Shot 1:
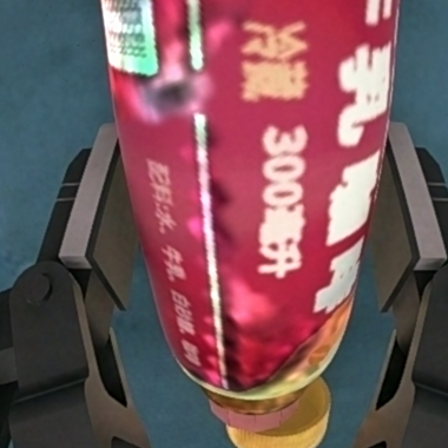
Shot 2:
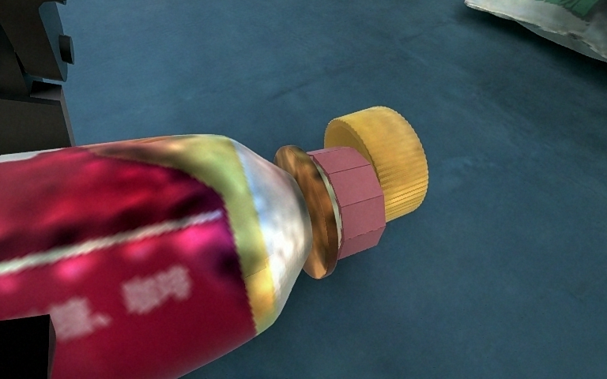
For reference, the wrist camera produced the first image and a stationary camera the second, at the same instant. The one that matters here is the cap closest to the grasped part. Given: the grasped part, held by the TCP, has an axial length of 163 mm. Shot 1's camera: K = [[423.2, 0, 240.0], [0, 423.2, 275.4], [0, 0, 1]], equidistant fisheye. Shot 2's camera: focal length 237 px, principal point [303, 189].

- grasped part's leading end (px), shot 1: [254, 391]
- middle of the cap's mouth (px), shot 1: [277, 395]
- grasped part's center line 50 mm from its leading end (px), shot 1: [253, 285]
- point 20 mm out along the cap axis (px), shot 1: [279, 353]
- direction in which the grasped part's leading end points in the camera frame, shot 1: [0.03, 0.75, 0.66]
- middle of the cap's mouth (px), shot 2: [347, 175]
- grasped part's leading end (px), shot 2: [349, 197]
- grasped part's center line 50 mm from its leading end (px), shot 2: [174, 247]
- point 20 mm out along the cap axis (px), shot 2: [292, 195]
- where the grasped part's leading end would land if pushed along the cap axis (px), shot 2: [361, 192]
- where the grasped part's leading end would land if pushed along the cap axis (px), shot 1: [254, 399]
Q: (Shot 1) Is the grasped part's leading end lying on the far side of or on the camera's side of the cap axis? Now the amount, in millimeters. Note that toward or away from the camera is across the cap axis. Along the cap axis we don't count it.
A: camera's side, 2.1 mm
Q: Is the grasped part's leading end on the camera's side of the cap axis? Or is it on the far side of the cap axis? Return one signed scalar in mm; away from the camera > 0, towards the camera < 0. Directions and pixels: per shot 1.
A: -2.1
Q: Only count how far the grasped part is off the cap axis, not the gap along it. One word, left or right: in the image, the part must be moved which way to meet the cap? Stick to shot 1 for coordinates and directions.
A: right
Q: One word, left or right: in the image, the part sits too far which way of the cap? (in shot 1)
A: left
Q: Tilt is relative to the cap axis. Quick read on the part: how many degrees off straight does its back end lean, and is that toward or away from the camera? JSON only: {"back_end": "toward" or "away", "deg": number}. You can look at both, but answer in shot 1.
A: {"back_end": "toward", "deg": 10.6}
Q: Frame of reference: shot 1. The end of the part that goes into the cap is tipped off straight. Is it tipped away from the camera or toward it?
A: away
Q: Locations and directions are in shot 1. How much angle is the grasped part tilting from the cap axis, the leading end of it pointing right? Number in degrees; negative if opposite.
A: -0.8
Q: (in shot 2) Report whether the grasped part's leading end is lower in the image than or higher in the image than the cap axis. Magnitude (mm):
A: lower, 6.9 mm
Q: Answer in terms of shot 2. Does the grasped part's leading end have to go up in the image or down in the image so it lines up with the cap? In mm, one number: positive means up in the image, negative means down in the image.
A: +6.9
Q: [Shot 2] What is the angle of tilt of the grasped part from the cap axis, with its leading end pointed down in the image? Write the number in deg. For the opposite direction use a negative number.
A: +4.7
